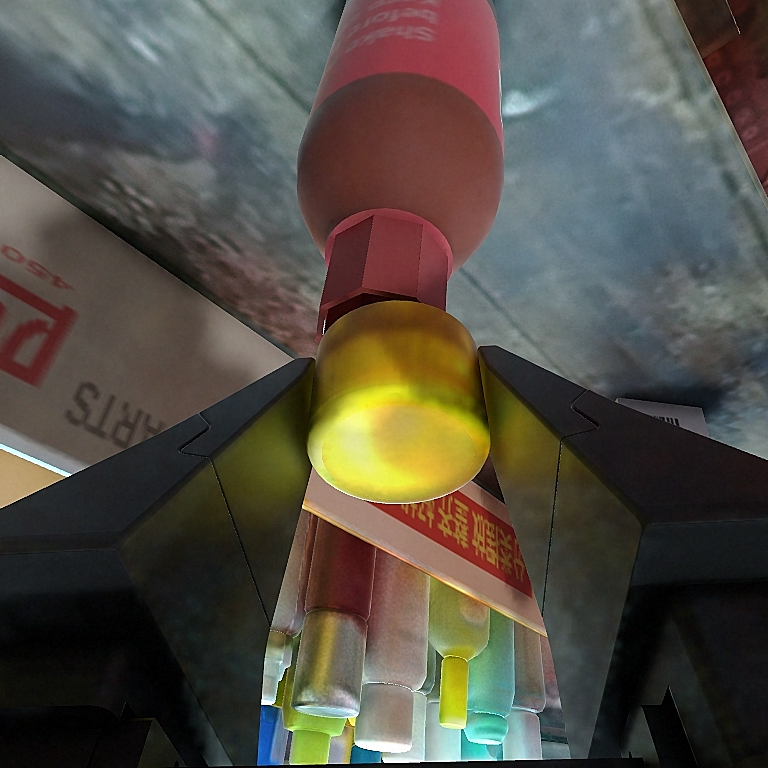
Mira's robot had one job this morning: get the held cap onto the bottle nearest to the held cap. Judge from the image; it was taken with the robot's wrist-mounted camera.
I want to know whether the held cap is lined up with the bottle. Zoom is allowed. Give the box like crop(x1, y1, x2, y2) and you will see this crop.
crop(210, 230, 550, 570)
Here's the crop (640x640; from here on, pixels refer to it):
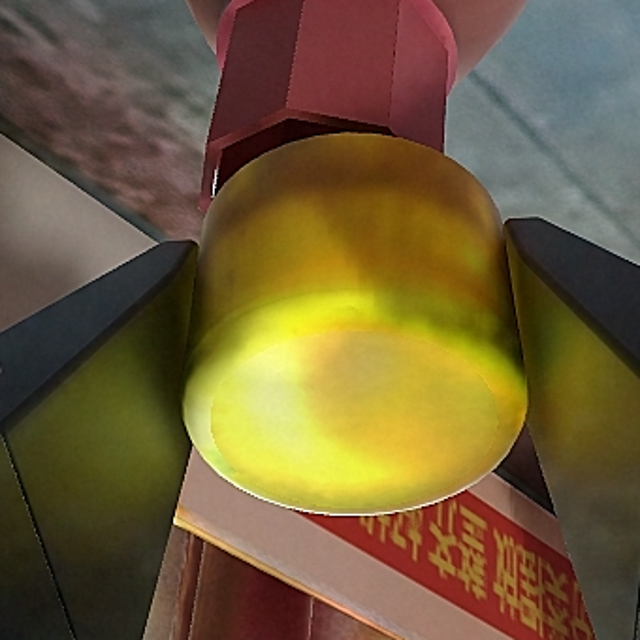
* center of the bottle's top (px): [316, 198]
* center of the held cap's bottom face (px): [352, 241]
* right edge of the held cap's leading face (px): [496, 251]
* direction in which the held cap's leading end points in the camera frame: [0.01, -0.71, 0.70]
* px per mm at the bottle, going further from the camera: 5.8
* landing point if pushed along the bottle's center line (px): [355, 209]

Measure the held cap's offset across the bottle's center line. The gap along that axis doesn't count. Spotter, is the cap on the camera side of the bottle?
No

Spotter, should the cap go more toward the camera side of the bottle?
Yes

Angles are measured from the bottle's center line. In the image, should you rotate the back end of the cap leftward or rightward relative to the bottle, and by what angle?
Leftward, 4°

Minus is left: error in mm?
4.6 mm

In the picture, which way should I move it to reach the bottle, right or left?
left

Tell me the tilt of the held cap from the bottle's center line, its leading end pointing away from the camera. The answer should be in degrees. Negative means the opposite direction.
8

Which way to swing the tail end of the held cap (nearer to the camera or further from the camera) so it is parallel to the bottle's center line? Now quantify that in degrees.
8° further
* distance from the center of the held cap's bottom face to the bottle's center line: 0.47 cm
